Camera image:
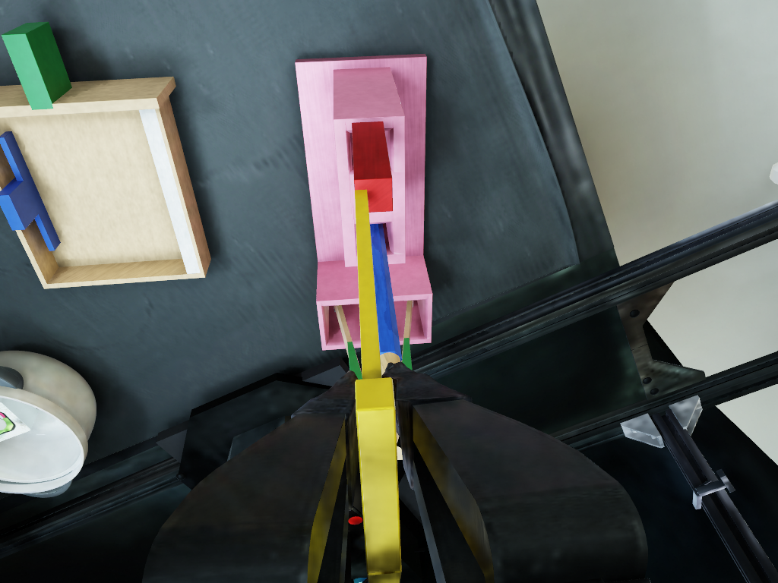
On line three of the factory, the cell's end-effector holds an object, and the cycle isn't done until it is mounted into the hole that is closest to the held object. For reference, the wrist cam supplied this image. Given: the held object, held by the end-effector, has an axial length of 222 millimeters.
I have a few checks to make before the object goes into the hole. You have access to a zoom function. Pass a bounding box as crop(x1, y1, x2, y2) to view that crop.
crop(290, 50, 440, 200)
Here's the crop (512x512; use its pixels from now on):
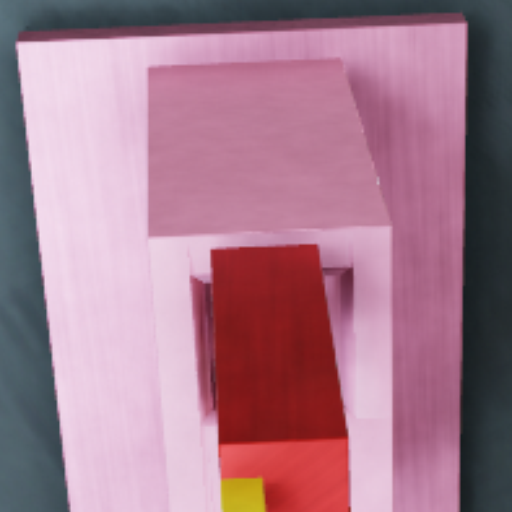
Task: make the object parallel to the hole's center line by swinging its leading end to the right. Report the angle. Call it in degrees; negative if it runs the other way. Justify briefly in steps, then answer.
Leading end at (266, 297)
50 mm back along its center line: (282, 460)
If it were straight, that would be at (287, 451)
The difference has a component of 6.4 px to the left
At about 8.34 px/mm, that's 6.4 / 8.34 = 0.8 mm
Its tail end leans asin(0.8 / 50) = 1° that way, so its leading end points to the right
So: -1
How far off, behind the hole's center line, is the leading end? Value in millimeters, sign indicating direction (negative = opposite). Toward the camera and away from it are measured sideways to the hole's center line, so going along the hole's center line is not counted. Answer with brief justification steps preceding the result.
Leading end at (266, 297), hole at (275, 348)
Gap along the axis ≈ 1.0 mm
Pushed straight in, it lands at (266, 294)
Its miss has a component of 54.6 px toward the viewer
Scale that way ≈ 6.75 px/mm
Offset = 54.6 / 6.75 = 8.1 mm
So: -8.1
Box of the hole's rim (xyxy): [193, 270, 352, 423]
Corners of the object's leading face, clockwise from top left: (210, 247), (318, 242), (321, 345), (216, 350)
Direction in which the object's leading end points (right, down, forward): [-0.07, -0.61, 0.79]
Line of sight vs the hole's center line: 23°
